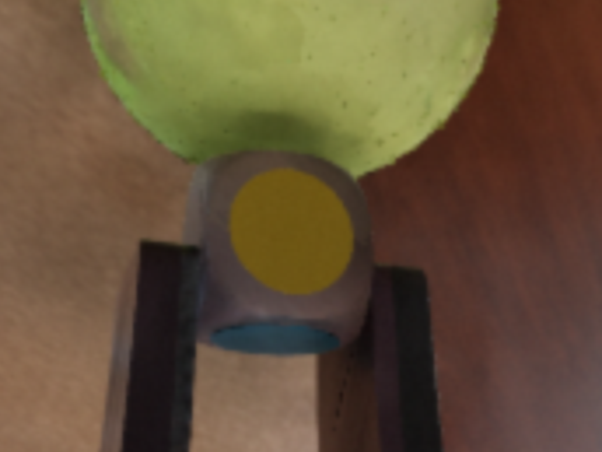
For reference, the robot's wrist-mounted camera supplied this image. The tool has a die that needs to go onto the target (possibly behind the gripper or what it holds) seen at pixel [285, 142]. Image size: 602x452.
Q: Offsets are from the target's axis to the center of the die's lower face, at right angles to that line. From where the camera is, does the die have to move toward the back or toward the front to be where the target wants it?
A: back

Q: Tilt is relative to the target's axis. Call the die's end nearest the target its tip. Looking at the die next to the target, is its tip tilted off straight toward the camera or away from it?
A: Its tip is tilted off toward the camera.

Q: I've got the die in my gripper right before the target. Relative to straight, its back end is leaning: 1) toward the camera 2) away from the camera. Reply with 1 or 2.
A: 2

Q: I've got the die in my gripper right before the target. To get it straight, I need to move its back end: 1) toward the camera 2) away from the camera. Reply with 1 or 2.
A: 1

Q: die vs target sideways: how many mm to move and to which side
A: 2 mm, right

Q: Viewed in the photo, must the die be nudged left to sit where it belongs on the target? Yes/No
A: No

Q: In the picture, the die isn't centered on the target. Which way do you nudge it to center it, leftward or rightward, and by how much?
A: Rightward, 2 mm
